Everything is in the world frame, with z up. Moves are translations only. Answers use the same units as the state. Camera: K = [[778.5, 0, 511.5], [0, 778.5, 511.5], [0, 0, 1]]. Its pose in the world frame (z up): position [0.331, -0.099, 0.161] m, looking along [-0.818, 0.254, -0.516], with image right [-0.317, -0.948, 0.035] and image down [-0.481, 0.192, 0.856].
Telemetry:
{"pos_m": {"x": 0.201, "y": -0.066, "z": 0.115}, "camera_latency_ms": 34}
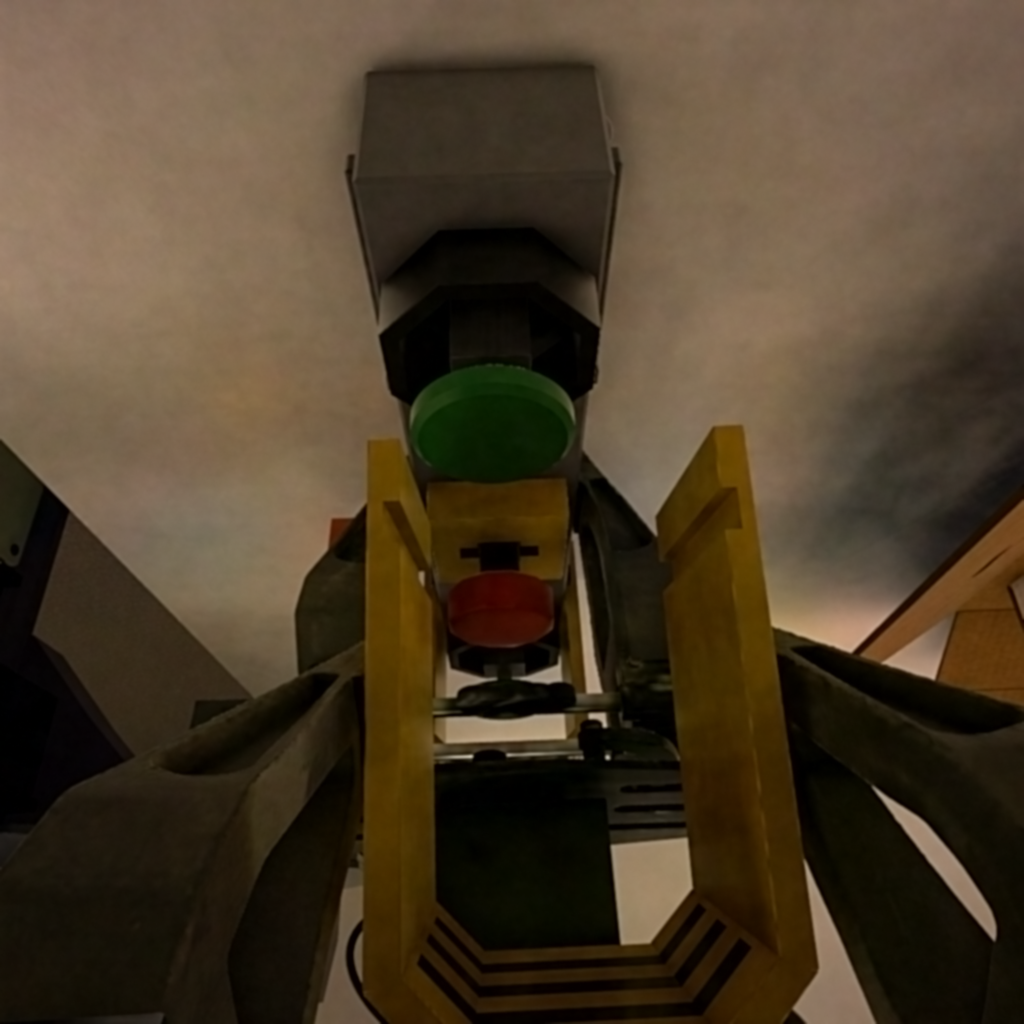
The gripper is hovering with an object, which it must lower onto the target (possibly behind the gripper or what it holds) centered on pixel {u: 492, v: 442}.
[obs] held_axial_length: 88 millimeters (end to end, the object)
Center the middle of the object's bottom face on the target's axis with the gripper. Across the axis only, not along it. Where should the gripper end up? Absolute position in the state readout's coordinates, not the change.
{"x": 0.204, "y": -0.056, "z": 0.115}
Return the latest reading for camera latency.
34 ms
